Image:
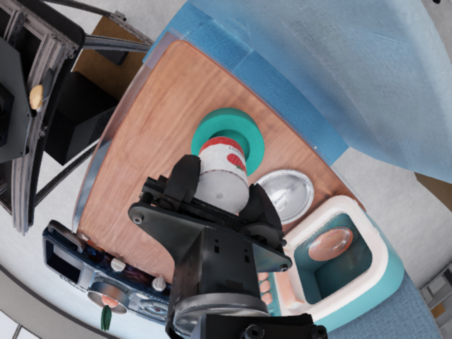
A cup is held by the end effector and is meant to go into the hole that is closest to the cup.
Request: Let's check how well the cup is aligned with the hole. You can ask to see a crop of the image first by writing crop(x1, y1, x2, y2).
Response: crop(170, 110, 270, 210)
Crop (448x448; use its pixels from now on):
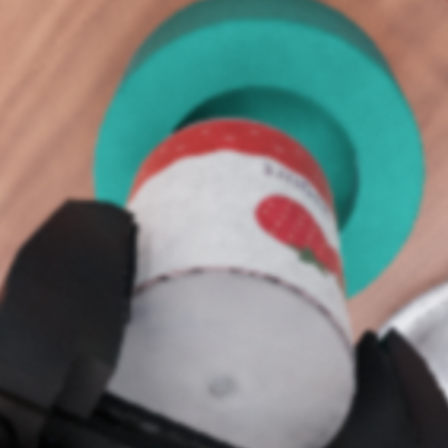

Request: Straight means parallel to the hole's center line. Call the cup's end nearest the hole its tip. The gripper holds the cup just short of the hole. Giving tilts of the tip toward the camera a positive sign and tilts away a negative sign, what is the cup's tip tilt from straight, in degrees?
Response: +4.2°
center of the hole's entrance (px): (259, 182)
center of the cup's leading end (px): (231, 209)
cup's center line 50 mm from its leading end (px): (221, 350)
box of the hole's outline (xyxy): [159, 86, 359, 270]
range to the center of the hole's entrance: 21.9 cm
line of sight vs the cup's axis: 28.8°
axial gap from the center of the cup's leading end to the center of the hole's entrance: 0.0168 m
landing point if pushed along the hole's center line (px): (232, 179)
